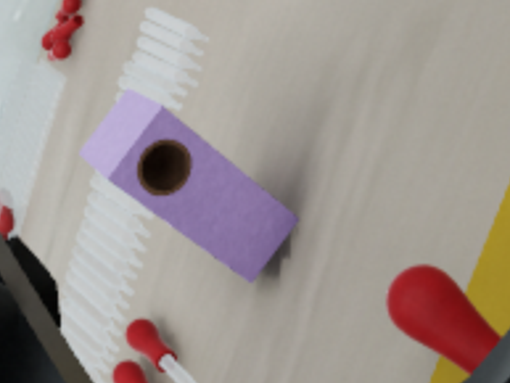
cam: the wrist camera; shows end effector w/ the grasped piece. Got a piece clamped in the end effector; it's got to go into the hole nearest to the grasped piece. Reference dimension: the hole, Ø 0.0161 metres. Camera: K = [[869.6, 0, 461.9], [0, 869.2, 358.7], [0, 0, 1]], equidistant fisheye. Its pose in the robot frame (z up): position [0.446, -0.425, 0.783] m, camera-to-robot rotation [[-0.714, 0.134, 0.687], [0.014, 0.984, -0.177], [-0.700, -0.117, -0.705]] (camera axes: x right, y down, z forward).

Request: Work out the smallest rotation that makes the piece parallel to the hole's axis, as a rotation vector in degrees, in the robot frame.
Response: [18, 29, 18]
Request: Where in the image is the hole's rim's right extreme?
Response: (187, 161)
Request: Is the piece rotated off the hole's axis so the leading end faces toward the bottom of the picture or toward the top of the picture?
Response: Up
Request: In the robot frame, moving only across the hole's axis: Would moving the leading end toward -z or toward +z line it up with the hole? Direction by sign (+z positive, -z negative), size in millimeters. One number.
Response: 2.7
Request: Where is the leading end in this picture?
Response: (395, 277)
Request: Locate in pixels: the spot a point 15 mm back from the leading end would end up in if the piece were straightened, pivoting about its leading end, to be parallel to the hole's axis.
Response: (437, 303)
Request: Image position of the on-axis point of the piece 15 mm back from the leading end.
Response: (448, 323)
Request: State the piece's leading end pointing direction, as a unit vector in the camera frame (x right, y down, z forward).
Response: [-0.75, -0.65, 0.08]
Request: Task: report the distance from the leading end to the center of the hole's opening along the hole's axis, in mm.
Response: 128.0
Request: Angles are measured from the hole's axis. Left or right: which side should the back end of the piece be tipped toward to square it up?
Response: Left
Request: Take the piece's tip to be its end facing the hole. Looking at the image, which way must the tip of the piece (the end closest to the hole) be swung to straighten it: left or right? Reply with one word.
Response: right
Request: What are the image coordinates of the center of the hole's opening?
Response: (164, 167)
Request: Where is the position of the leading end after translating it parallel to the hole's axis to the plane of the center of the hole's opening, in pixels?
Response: (179, 145)
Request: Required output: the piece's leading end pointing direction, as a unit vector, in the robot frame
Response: [0.51, -0.67, 0.55]
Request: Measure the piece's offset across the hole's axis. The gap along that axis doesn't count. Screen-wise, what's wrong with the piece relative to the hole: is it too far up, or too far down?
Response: It's too far up on the screen.
